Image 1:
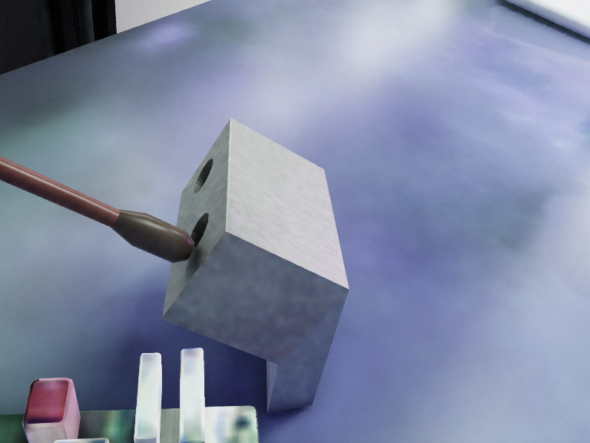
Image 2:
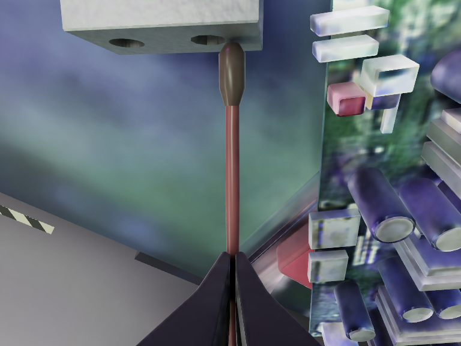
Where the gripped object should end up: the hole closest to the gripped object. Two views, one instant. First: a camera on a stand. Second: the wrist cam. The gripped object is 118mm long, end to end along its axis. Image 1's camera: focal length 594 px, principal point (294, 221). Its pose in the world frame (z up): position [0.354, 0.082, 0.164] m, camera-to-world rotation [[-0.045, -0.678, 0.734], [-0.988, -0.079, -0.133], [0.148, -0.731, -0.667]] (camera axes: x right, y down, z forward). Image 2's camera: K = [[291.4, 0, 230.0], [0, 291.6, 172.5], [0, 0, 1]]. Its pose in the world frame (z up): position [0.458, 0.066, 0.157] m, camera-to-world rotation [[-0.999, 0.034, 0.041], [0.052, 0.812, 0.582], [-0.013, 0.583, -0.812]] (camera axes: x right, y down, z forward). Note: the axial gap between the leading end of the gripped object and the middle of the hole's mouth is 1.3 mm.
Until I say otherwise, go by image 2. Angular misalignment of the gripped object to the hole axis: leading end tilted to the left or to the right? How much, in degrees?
0.4° left
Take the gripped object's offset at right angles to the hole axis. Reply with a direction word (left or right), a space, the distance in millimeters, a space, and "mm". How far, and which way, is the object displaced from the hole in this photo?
right 7.7 mm
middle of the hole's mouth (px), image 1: (197, 233)
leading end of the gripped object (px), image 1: (189, 251)
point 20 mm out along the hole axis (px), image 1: (126, 200)
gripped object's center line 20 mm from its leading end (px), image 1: (115, 218)
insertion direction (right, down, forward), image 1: [0.83, 0.42, 0.38]
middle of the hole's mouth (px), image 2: (208, 40)
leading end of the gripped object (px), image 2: (231, 44)
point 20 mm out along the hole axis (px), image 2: (209, 102)
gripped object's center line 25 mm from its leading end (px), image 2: (232, 121)
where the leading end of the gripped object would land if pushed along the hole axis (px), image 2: (231, 40)
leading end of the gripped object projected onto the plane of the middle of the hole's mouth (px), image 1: (194, 253)
